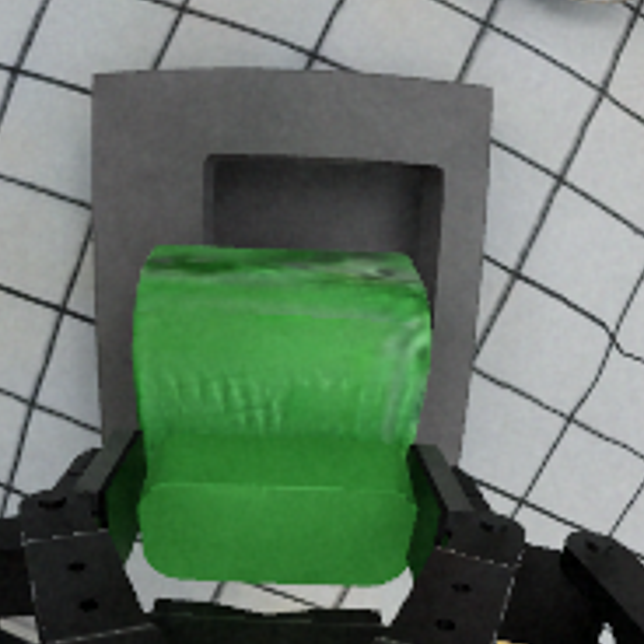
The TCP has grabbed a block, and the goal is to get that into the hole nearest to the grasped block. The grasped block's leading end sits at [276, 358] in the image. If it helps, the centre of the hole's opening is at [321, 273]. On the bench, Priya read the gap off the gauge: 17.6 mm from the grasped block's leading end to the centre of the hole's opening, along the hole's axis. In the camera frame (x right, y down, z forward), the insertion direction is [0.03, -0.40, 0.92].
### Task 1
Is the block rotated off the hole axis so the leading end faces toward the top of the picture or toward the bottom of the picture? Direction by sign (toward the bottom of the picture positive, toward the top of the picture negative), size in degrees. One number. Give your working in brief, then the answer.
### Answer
Leading end at [276, 358]
50 mm back along its center line: [272, 467]
If it were straight, that would be at [274, 417]
The difference has a component of 52.7 px toward the bottom of the picture
At about 4.65 px/mm, that's 52.7 / 4.65 = 11.3 mm
Its rear end leans asin(11.3 / 50) = 13° that way, so its leading end points toward the top of the picture
Answer: -13

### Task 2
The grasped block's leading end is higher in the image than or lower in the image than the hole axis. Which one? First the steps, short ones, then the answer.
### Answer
Leading end at [276, 358], hole at [321, 273]
Gap along the axis ≈ 17.6 mm
Pushed straight in, it lands at [276, 344]
Its miss has a component of 71.8 px toward the bottom of the picture
Scale that way ≈ 3.37 px/mm
Offset = 71.8 / 3.37 = 21.3 mm
Answer: lower

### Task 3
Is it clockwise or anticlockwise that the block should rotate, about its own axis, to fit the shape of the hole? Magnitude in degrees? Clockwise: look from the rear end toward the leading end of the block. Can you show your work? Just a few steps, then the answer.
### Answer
Across its leading end, its midline runs from [158, 355] to [394, 364]
Matched to the hole, that would run from [158, 355] to [394, 363]
So it's rolled about 0°
Answer: 0°

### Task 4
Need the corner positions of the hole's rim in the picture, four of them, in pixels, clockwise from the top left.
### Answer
[202, 154], [445, 166], [427, 390], [201, 381]

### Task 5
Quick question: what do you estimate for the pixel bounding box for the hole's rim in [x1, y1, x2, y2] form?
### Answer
[201, 154, 445, 390]

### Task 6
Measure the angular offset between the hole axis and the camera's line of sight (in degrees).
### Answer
7

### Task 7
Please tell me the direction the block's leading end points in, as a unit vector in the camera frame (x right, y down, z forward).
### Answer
[0.04, -0.60, 0.80]
